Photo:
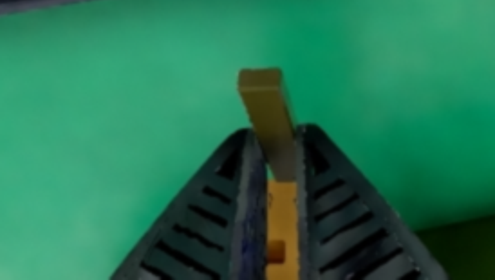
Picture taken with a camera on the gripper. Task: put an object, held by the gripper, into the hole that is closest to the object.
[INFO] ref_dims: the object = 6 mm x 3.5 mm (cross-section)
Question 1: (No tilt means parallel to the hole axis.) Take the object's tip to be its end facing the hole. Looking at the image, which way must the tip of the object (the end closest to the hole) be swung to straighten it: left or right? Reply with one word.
left
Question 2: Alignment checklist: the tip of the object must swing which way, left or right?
left
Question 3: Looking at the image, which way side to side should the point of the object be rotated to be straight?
Left
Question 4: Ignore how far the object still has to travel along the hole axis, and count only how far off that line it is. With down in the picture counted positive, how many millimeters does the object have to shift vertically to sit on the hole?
7.5 mm
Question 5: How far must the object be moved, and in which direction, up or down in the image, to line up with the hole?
7.5 mm down
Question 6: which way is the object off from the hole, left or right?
right
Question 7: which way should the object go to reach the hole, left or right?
left
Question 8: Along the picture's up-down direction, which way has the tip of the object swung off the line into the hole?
Downward
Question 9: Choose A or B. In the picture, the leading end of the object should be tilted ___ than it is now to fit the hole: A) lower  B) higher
B
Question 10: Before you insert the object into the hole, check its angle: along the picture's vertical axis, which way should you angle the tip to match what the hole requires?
Up
